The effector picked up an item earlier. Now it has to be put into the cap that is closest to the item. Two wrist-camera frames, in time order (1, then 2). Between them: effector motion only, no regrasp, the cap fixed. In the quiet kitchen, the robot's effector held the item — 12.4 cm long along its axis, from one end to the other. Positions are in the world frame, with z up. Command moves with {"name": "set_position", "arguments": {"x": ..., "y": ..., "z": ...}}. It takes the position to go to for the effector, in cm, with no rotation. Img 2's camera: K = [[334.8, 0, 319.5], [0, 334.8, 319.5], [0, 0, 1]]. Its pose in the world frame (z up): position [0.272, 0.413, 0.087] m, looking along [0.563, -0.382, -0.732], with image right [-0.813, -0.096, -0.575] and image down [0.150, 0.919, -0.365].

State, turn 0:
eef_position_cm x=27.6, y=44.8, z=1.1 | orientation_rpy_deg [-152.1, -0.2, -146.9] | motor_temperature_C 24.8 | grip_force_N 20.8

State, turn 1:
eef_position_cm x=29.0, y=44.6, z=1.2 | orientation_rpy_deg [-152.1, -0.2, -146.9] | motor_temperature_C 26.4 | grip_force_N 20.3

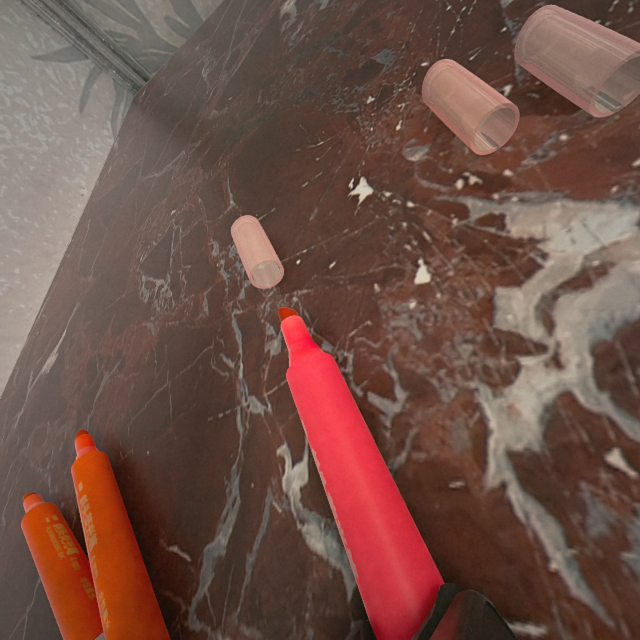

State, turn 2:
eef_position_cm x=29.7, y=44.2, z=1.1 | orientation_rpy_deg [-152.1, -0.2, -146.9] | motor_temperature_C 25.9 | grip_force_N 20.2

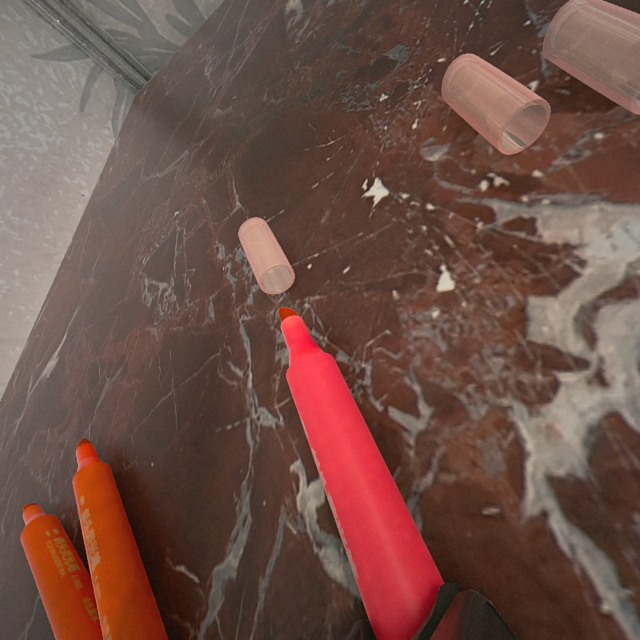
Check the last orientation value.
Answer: [-152.1, -0.2, -146.9]
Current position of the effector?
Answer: x=29.7, y=44.2, z=1.1
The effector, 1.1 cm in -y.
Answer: {"name": "set_position", "arguments": {"x": 29.7, "y": 43.1, "z": 1.1}}
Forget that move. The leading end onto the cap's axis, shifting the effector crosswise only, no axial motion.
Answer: {"name": "set_position", "arguments": {"x": 29.7, "y": 44.2, "z": 0.8}}
